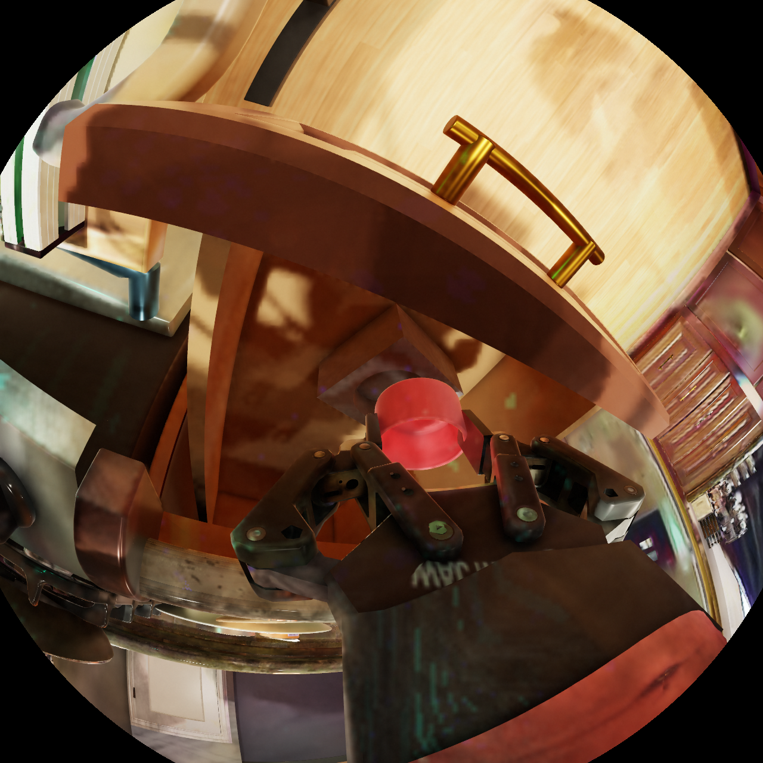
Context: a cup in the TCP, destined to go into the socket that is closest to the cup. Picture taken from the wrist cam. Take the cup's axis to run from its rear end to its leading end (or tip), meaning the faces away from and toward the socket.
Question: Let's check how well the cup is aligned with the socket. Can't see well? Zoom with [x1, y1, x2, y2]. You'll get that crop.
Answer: [320, 290, 520, 490]
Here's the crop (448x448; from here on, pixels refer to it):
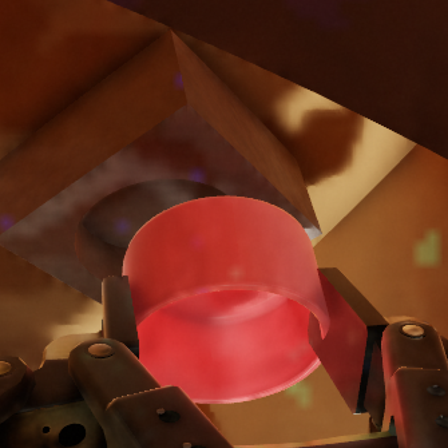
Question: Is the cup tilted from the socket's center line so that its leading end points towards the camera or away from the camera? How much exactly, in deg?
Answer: 4 degrees away
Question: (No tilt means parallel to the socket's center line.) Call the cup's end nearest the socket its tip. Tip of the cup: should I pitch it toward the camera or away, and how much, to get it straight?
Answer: Toward, 4°
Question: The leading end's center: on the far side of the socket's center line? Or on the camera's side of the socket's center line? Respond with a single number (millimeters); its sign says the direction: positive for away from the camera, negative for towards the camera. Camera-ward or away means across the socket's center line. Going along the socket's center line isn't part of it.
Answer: -17.2
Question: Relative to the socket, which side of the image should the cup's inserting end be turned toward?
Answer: Left
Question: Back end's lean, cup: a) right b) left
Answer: b
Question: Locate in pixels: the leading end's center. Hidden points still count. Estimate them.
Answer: (218, 259)
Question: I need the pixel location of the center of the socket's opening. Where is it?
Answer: (160, 240)
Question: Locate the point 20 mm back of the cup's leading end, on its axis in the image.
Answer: (223, 316)
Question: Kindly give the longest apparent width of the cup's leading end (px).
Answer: 181
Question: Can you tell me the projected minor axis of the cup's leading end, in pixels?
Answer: 121
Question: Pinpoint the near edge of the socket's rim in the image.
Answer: (147, 180)
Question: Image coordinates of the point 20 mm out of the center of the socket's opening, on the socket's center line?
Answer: (167, 290)
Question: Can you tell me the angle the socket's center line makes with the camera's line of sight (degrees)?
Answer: 50
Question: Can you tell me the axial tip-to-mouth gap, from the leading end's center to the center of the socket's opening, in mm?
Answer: 24.5
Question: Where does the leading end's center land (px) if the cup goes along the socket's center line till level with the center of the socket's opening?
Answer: (204, 195)
